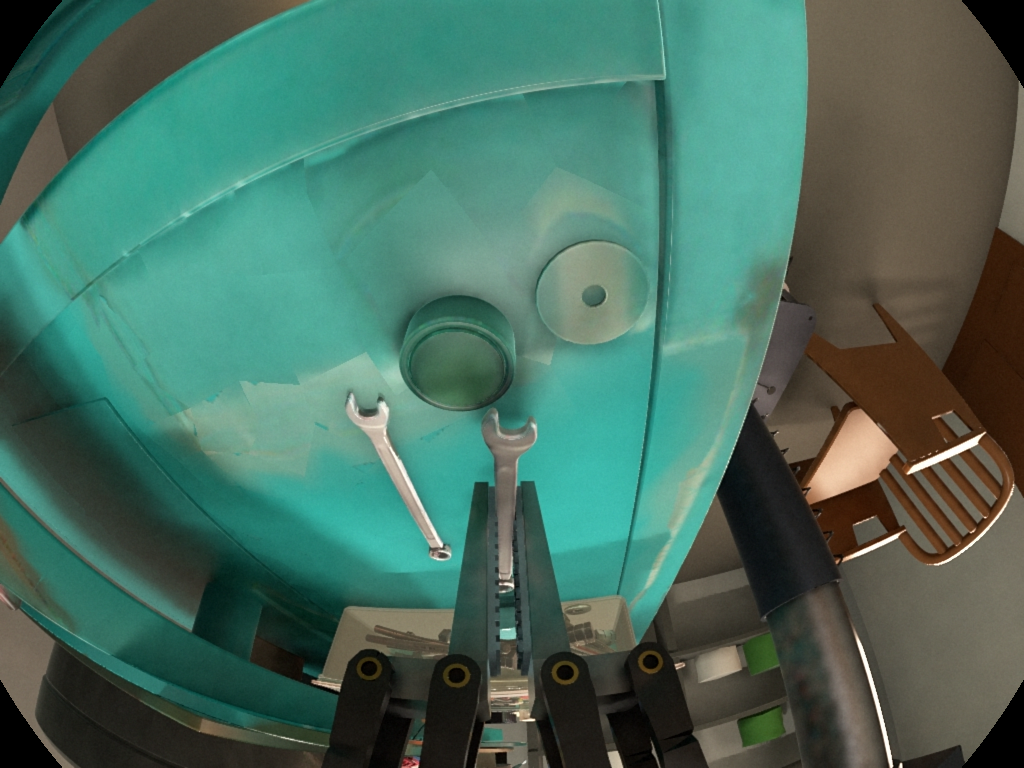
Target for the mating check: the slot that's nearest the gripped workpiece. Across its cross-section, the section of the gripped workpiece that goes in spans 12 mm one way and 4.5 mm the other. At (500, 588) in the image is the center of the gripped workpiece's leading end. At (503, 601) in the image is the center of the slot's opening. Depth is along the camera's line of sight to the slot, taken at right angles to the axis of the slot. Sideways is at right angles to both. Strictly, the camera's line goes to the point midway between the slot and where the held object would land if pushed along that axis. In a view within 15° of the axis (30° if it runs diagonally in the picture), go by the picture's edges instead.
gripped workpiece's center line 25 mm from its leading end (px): (500, 567)
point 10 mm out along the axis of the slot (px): (500, 595)
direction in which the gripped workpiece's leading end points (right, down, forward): [-0.02, 0.75, 0.66]
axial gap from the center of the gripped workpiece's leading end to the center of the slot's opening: 11.4 mm
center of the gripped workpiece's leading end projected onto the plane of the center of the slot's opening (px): (503, 596)
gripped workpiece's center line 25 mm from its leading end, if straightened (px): (491, 566)

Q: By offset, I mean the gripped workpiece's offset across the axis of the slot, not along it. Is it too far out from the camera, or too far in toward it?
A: Too far out from the camera, 2.6 mm.

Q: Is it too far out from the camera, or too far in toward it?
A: Too far out from the camera, 2.6 mm.

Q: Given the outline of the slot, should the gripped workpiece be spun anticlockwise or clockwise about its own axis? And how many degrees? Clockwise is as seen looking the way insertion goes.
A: anticlockwise, 2°

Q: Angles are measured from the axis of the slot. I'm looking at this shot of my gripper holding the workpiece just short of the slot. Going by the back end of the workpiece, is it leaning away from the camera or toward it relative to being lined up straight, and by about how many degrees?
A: Toward the camera, 4°

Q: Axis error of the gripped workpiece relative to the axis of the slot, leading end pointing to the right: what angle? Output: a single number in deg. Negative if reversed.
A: -7

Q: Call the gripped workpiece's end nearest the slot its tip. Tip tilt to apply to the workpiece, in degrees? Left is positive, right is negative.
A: -7°

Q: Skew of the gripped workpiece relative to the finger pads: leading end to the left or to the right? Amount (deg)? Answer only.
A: 0°
